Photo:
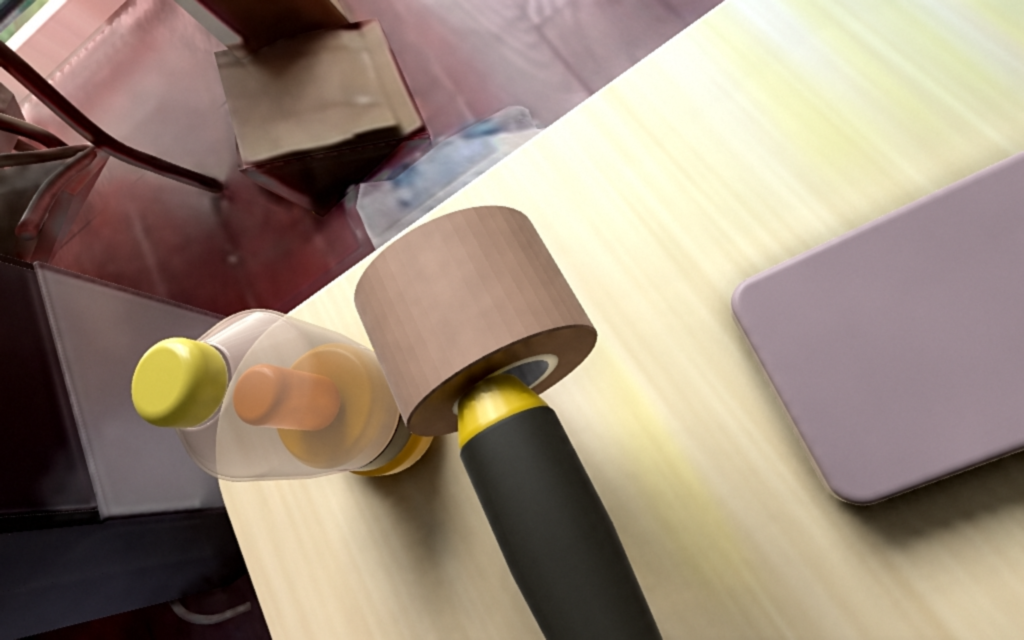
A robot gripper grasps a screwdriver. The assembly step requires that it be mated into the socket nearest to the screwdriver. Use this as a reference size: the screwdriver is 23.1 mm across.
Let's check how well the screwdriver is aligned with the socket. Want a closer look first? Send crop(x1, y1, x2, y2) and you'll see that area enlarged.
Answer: crop(200, 150, 690, 640)
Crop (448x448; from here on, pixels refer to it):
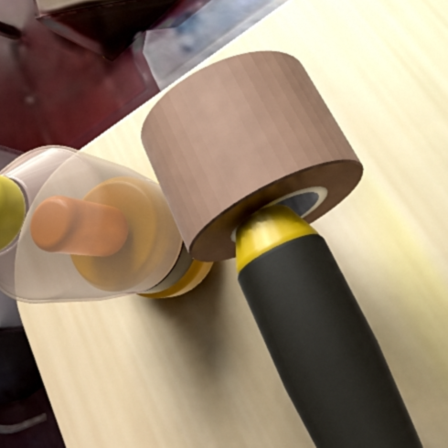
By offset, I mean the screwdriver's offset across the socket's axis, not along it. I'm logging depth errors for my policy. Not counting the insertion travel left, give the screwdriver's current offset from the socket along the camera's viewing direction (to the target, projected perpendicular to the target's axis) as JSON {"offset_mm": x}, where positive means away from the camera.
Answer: {"offset_mm": -12.5}
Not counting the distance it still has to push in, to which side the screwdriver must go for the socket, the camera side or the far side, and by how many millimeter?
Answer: To the far side, 12.5 mm.
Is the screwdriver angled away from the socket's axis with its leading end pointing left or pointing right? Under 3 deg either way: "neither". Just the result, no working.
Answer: neither
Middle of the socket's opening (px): x=280, y=215
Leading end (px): x=259, y=213
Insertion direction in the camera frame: [-0.44, -0.82, 0.36]
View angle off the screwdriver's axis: 73.0 deg
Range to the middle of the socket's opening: 14.6 cm
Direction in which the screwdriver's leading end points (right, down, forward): [-0.43, -0.82, 0.36]
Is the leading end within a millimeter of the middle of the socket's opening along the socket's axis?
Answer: Yes
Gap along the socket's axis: 0.6 mm
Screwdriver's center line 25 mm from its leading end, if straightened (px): x=304, y=305
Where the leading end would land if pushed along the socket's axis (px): x=258, y=211
